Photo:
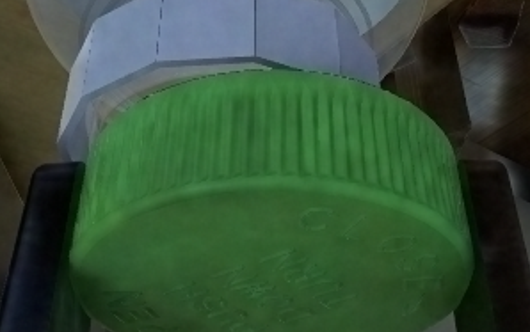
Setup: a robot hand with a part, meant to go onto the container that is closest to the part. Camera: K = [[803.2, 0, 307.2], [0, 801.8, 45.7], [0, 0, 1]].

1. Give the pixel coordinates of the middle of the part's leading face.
(273, 185)

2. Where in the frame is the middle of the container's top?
(225, 160)

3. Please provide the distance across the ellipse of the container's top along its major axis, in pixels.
328 px

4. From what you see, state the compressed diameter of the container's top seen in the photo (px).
181 px

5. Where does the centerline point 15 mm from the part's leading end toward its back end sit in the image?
(273, 271)

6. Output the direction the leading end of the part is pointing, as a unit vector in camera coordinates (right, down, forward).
[-0.03, -0.74, 0.67]

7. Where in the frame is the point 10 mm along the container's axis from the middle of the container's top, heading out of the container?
(224, 215)

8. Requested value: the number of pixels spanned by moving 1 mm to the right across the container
6.2

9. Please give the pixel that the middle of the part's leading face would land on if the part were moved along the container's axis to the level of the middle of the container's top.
(272, 168)

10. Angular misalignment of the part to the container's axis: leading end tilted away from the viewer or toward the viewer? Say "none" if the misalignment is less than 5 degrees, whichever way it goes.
none

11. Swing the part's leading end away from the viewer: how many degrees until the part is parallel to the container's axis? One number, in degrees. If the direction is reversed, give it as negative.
-1

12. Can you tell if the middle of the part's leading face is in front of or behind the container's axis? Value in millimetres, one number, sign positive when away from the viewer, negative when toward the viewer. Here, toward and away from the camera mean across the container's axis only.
+2

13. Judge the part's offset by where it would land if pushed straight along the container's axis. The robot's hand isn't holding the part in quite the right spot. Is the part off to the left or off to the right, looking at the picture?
It's off to the right.
